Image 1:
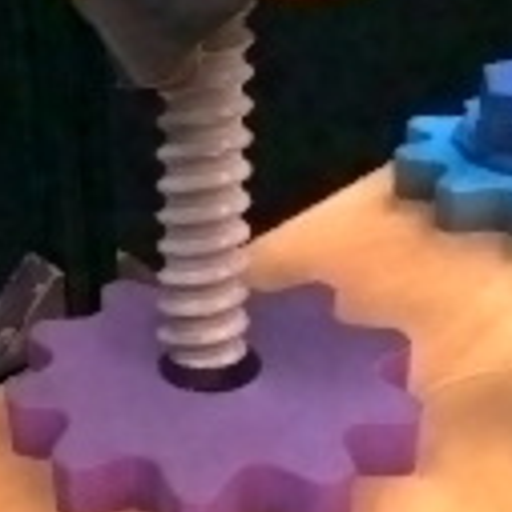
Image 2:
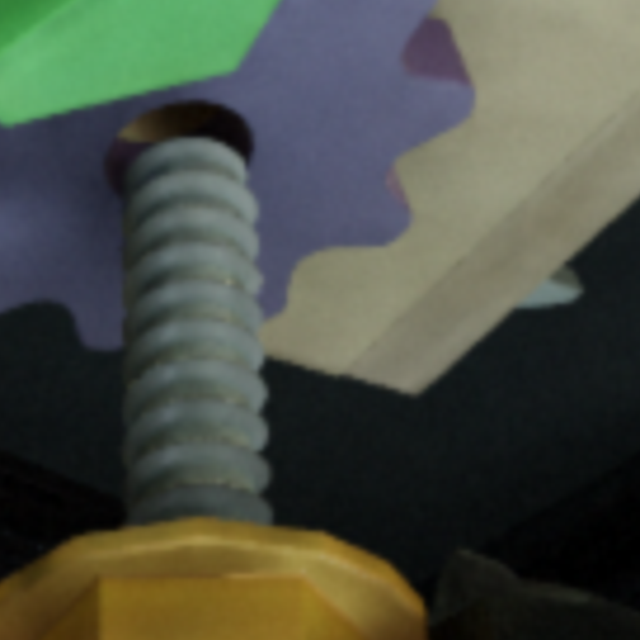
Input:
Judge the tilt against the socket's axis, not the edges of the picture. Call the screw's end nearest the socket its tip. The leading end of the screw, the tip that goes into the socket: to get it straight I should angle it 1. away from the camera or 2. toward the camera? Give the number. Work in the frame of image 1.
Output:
1
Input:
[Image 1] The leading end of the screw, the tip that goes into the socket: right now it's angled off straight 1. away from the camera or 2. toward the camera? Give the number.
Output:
2
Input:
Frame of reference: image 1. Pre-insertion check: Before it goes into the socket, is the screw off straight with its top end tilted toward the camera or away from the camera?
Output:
Its top end is tilted 11° away from the camera.
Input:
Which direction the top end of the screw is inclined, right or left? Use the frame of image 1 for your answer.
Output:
It is inclined to the right.
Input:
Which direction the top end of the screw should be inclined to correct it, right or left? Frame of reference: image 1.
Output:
It should be inclined to the left.
